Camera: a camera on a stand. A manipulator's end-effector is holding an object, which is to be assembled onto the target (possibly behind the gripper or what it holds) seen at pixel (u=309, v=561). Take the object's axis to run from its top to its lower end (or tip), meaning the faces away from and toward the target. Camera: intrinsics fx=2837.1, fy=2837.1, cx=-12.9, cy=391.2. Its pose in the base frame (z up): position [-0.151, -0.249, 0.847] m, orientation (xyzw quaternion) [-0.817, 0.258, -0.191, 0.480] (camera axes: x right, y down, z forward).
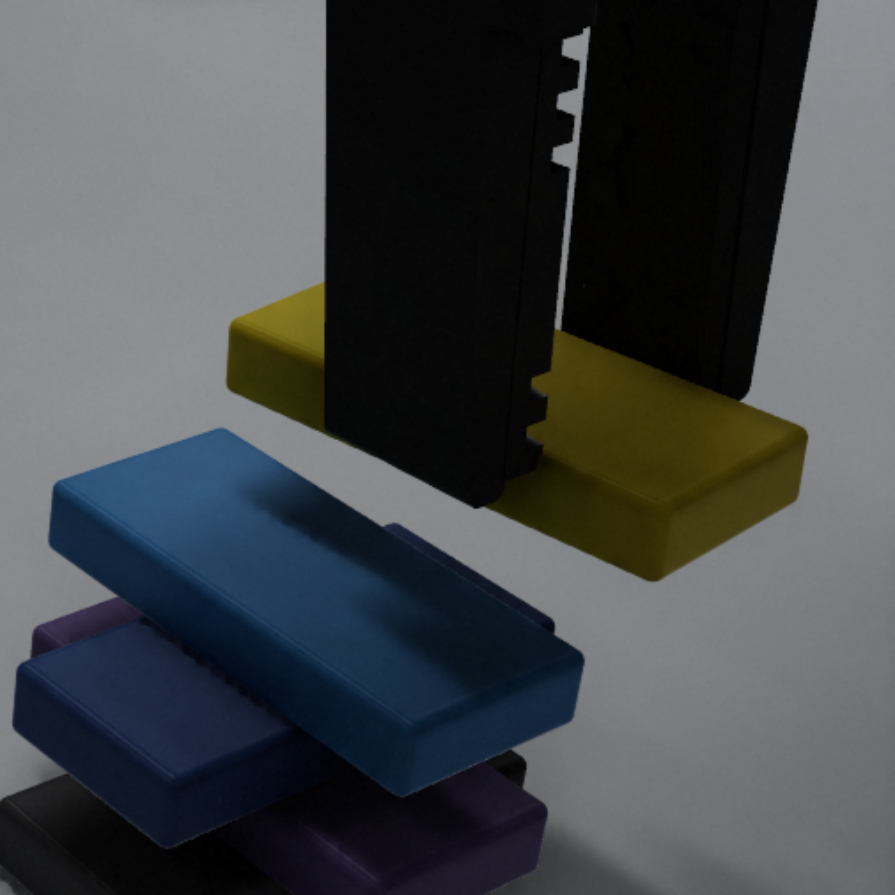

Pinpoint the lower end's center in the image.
(501, 446)
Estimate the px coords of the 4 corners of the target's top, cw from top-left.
(45, 478), (223, 419), (595, 652), (411, 731)
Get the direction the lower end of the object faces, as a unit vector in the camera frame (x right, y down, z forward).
[-0.02, 0.89, 0.45]
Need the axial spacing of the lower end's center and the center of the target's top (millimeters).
9.6
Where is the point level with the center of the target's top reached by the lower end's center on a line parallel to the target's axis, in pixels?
(483, 548)
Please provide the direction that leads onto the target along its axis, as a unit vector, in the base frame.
[0.00, 0.00, -1.00]
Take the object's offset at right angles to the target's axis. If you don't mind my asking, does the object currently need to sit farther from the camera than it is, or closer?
closer
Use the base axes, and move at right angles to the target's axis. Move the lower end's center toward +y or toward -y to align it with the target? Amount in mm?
6.0 mm +y
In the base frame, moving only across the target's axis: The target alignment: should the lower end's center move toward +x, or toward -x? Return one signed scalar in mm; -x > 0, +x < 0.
+13.9
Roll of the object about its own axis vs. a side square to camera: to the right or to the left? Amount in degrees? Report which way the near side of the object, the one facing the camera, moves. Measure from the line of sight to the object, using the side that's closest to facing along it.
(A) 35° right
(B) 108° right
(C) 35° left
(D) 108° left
C
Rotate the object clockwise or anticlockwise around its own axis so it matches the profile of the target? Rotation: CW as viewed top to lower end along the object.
Clockwise
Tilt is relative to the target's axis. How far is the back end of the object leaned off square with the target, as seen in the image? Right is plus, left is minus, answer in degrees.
-3°
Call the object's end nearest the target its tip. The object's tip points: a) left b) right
b
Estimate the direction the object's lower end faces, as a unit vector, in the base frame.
[0.02, -0.05, -1.00]
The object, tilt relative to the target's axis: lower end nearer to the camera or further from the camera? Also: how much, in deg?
1° nearer
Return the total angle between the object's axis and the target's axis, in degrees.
3
